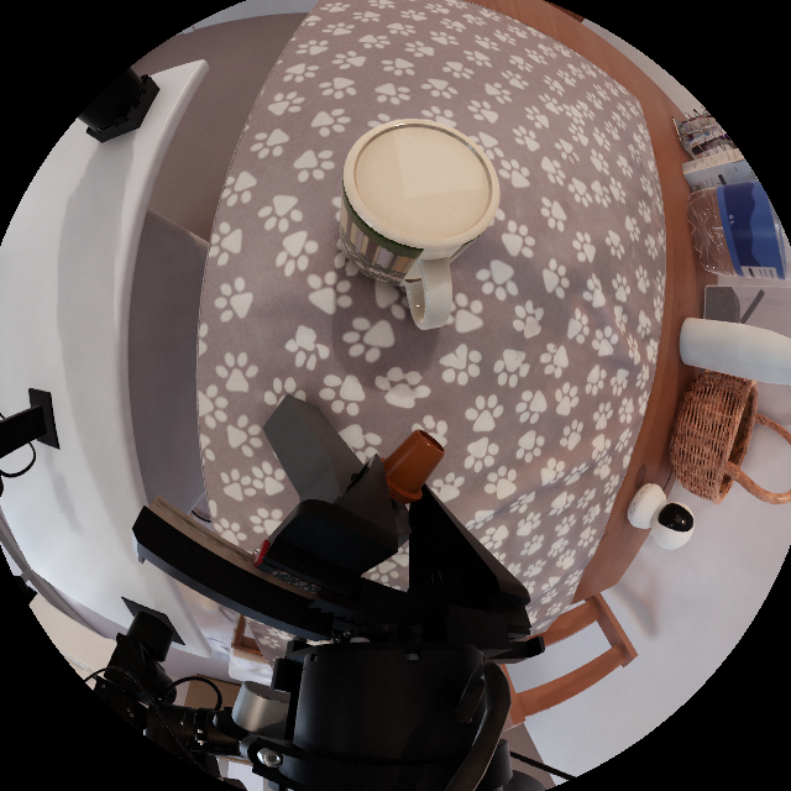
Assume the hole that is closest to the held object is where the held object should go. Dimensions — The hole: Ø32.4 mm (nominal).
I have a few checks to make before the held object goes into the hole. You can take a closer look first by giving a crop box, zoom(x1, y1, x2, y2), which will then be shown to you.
zoom(350, 430, 480, 560)
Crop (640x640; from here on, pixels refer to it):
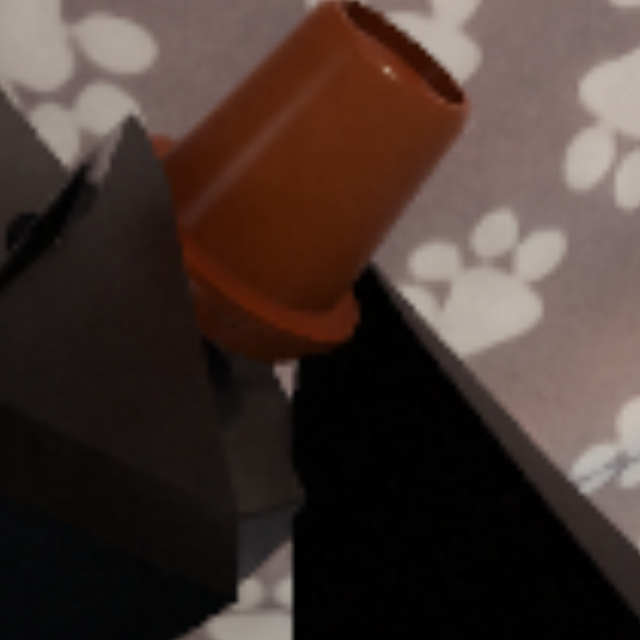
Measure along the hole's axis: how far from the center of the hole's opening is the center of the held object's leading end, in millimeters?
8.5 mm
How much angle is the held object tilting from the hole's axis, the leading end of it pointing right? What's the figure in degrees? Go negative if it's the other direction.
+1
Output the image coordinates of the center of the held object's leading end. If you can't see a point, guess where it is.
[208, 277]
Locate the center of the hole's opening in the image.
[127, 320]
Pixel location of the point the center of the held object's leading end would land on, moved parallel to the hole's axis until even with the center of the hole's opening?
[156, 331]
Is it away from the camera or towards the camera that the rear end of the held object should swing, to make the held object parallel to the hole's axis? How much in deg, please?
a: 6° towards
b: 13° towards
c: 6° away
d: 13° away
c
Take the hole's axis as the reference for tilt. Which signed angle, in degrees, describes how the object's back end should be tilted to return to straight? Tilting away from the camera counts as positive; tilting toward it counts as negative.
+6°
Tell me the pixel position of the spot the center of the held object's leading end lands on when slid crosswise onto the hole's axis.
[179, 264]
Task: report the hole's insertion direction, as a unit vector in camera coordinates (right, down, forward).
[-0.65, 0.76, 0.07]
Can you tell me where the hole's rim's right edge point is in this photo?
[240, 422]
